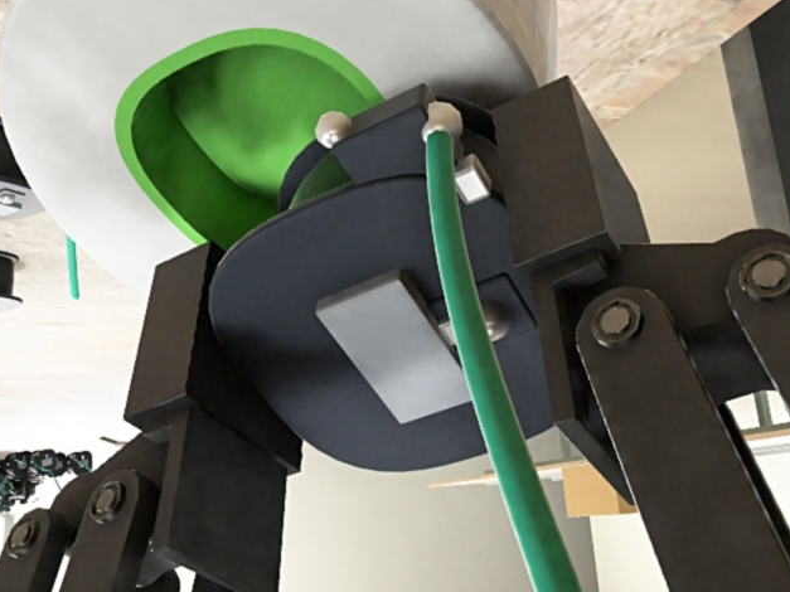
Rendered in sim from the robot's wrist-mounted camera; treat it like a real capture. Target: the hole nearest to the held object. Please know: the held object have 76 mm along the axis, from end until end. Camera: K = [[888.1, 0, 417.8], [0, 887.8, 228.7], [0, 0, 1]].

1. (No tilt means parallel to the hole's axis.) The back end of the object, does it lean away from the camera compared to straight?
No
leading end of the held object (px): [421, 222]
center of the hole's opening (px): [272, 168]
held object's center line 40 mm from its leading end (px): [379, 495]
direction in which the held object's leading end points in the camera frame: [0.09, -0.56, 0.82]
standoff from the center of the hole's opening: 0.58 cm
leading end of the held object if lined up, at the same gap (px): [259, 198]
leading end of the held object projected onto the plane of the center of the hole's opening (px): [427, 191]
